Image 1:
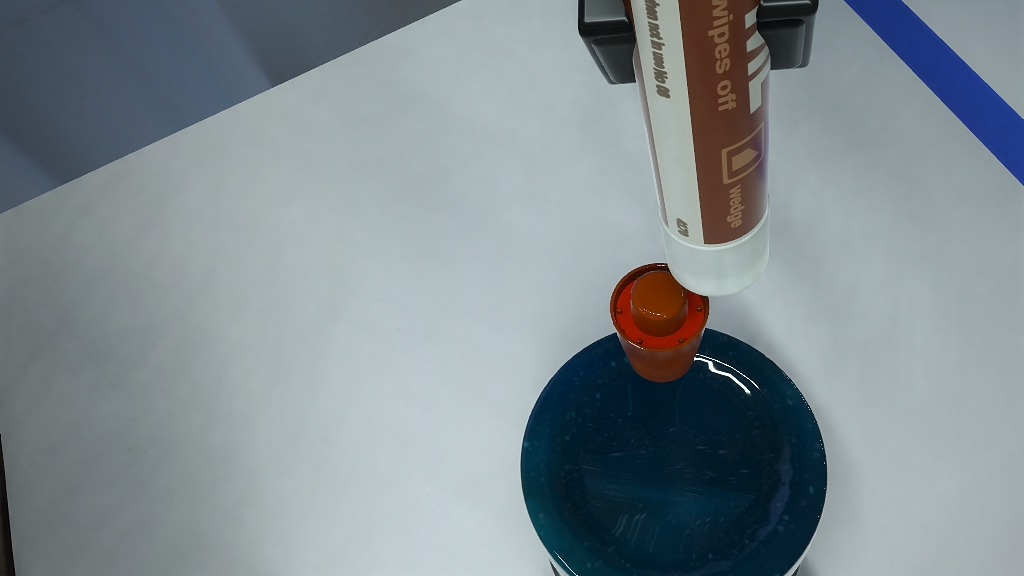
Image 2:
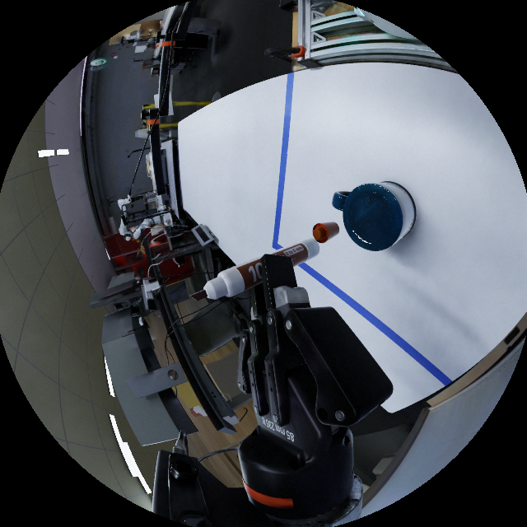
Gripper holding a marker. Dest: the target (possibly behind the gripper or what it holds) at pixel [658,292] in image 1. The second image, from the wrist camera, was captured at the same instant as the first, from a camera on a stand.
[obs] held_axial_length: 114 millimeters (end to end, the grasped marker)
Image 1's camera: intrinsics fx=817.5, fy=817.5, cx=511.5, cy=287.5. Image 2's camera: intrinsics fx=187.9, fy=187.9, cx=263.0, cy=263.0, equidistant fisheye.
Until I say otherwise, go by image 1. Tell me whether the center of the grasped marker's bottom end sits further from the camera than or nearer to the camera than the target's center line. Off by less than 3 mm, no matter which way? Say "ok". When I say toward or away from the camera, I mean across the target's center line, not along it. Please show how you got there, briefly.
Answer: Image 1: leading end at [717, 254], target at [658, 292]
Image 2: leading end at [311, 247], target at [316, 234]
Let g be the gap along the axis, d the offset away from image 1's camera, and s the offset to the right in image 1
s ≈ 10.4 mm
In image 1 it looks 6.5 mm out along the axis: 0.45 g + 0.89 d - 0.07 s = 6.5
In image 2 it looks 7.9 mm out along the axis: 0.67 g - 0.25 d + 0.7 s = 7.9
Solving: g = 3.3 mm, d = 6.4 mm
Final answer: Further
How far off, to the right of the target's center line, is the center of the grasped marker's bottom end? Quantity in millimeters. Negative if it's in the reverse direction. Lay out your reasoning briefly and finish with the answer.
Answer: Leading end at [717, 254], target at [658, 292]
Gap along the axis ≈ 3.4 mm
Pushed straight on, it lands at [716, 263]
Its miss has a component of 57.1 px to the right
Scale that way ≈ 5.49 px/mm
Offset = 57.1 / 5.49 = 10.4 mm
Final answer: 10.4
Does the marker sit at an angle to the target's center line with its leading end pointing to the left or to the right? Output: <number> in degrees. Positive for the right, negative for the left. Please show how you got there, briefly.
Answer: Leading end at [717, 254]
50 mm back along its center line: [700, 56]
If it were straight, that would be at [733, 66]
The difference has a component of 32.7 px to the left
At about 7.88 px/mm, that's 32.7 / 7.88 = 4.1 mm
Its tail end leans asin(4.1 / 50) = 5° that way, so its leading end points to the right
Final answer: 5
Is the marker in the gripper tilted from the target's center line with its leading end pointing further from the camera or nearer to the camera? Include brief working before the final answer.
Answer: Leading end at [717, 254]
50 mm back along its center line: [700, 56]
If it were straight, that would be at [733, 66]
The difference has a component of 12.2 px further from the camera
At about 5.89 px/mm, that's 12.2 / 5.89 = 2.1 mm
Its tail end leans asin(2.1 / 50) = 2° that way, so its leading end points nearer to the camera
Final answer: Nearer
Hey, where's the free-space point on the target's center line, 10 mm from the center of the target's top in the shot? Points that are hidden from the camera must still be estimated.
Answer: [657, 267]
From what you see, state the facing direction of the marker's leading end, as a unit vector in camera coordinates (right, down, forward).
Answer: [0.25, 0.49, 0.84]
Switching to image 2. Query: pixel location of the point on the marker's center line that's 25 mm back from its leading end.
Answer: [294, 255]
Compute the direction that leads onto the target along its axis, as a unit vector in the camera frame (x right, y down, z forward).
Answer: [0.81, -0.31, 0.50]
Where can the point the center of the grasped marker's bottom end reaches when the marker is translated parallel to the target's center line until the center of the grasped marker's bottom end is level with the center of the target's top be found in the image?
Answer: [314, 246]
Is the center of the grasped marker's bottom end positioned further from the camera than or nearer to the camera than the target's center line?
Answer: Further
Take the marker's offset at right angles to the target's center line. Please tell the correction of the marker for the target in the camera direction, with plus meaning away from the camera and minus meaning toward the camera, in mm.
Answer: -8.0 mm
